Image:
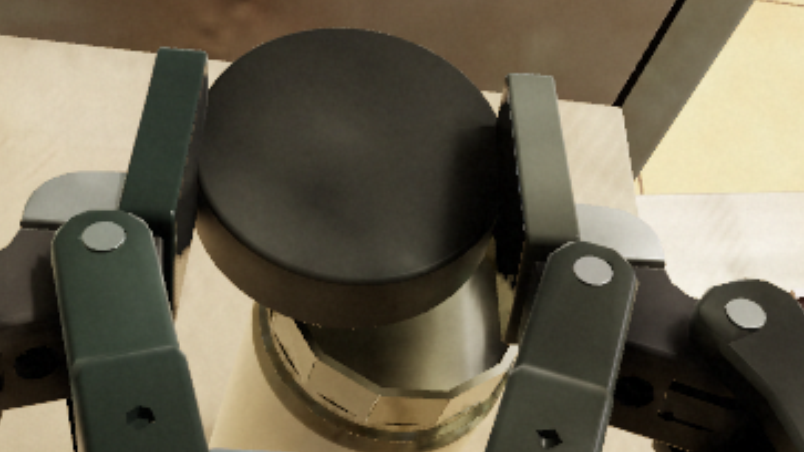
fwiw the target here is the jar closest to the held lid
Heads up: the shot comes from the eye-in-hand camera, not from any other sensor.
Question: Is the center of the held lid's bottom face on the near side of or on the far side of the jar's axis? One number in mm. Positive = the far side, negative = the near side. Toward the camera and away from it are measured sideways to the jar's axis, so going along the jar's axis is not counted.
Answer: 6
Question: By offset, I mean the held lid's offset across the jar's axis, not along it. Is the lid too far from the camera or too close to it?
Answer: Too far from the camera, by 6 mm.
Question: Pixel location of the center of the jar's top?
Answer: (410, 277)
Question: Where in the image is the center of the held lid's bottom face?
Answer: (345, 195)
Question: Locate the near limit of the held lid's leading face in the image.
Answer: (289, 319)
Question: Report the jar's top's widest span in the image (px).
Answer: 261 px
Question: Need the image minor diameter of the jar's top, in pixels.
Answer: 224 px
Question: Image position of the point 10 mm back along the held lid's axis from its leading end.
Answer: (352, 158)
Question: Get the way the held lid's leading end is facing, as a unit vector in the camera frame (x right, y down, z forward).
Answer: [-0.18, 0.61, 0.77]
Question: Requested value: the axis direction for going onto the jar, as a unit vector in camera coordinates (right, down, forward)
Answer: [-0.27, 0.57, 0.77]
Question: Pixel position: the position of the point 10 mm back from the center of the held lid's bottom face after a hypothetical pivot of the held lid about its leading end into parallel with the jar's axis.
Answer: (357, 160)
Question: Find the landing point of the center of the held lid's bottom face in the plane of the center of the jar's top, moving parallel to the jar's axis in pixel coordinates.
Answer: (339, 211)
